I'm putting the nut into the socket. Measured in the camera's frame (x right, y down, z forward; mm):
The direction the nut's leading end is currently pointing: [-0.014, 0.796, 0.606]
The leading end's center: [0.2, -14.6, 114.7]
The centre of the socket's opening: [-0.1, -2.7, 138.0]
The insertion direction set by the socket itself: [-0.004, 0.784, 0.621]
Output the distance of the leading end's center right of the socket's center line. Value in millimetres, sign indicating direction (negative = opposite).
0.3
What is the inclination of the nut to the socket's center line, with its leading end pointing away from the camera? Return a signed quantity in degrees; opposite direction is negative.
-1
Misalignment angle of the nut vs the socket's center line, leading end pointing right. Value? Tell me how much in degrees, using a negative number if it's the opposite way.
-1
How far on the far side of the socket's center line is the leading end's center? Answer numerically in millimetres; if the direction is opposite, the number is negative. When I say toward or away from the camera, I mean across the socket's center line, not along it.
-10.9
